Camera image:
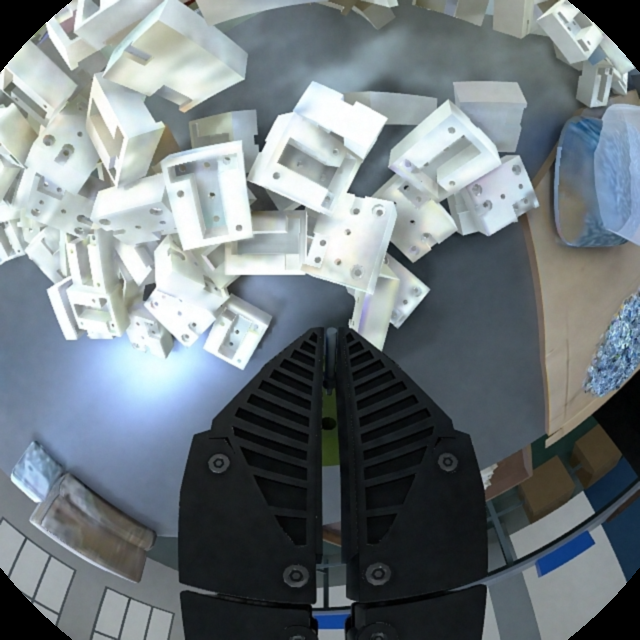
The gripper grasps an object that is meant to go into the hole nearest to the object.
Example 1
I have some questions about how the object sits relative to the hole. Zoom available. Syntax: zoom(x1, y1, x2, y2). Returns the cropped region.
zoom(220, 310, 410, 500)
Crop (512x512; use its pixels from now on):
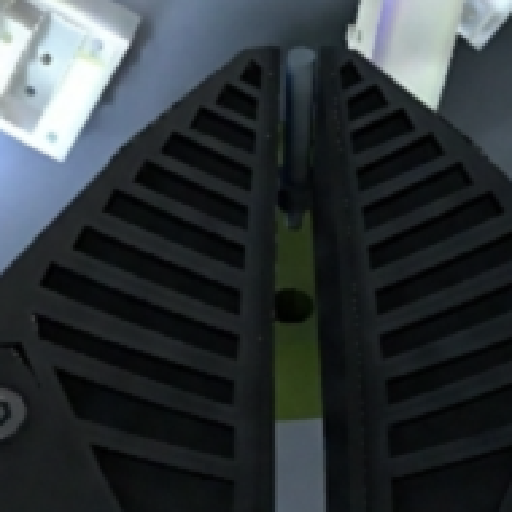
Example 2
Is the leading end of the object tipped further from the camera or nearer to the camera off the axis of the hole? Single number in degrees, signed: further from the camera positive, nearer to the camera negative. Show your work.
Leading end at x=293, y=223
20 mm back along its center line: x=300, y=110
If it were straight, that would be at x=299, y=100
The difference has a component of 9.2 px nearer to the camera
At about 4.38 px/mm, that's 9.2 / 4.38 = 2.1 mm
Its back end leans asin(2.1 / 20) = 6° that way, so its leading end points further from the camera
Answer: 6
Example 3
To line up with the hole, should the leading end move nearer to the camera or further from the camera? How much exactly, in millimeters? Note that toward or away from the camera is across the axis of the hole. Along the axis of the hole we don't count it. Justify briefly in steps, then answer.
Leading end at x=293, y=223, hole at x=290, y=305
Gap along the axis ≈ 24.6 mm
Pushed straight in, it lands at x=287, y=337
Its miss has a component of 31.5 px nearer to the camera
Scale that way ≈ 4.54 px/mm
Offset = 31.5 / 4.54 = 6.9 mm
Answer: 6.9 mm further
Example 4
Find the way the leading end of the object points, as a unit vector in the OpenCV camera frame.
[-0.02, 0.84, 0.54]
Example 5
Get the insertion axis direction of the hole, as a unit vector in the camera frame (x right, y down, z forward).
[-0.02, 0.90, 0.44]
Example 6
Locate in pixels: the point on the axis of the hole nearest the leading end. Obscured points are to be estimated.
x=296, y=192
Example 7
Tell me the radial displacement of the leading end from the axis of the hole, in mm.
6.9
